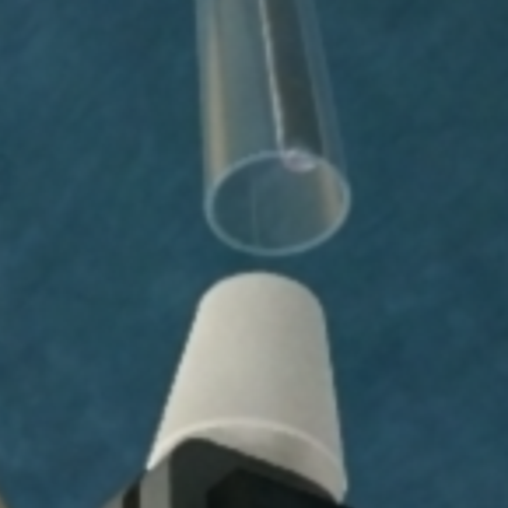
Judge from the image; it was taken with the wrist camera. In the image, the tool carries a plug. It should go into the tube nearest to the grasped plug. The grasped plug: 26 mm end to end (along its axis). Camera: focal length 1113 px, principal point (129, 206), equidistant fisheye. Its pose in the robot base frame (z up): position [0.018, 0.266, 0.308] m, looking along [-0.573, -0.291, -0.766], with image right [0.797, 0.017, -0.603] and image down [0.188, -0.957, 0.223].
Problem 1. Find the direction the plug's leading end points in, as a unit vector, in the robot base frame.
[-0.44, 0.38, -0.81]
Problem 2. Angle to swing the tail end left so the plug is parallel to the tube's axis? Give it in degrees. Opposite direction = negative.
-6.3
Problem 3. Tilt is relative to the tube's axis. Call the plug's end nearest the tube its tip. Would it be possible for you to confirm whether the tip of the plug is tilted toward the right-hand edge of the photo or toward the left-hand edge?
It is tilted toward the right-hand edge.
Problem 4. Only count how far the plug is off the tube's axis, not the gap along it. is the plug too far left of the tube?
yes
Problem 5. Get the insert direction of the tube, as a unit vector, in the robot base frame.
[-0.53, 0.46, -0.72]
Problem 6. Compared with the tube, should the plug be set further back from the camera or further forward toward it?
Further back
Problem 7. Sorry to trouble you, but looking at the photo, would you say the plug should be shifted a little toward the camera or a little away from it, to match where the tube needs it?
away
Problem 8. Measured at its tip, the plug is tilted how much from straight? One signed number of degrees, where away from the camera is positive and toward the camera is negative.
+6.2°
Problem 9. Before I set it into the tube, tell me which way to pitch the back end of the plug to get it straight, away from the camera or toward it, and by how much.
Away from the camera by 6.2°
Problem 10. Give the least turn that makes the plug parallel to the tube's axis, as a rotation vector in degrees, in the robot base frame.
[6, 6, 0]
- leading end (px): (261, 315)
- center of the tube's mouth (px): (278, 207)
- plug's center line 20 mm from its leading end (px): (249, 444)
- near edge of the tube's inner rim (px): (274, 158)
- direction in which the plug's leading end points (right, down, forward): [0.15, -0.62, 0.77]
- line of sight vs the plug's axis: 44.3 degrees
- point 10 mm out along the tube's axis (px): (284, 258)
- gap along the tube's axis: 27.4 mm
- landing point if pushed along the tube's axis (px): (248, 162)
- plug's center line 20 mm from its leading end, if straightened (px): (271, 455)
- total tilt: 8.8 degrees
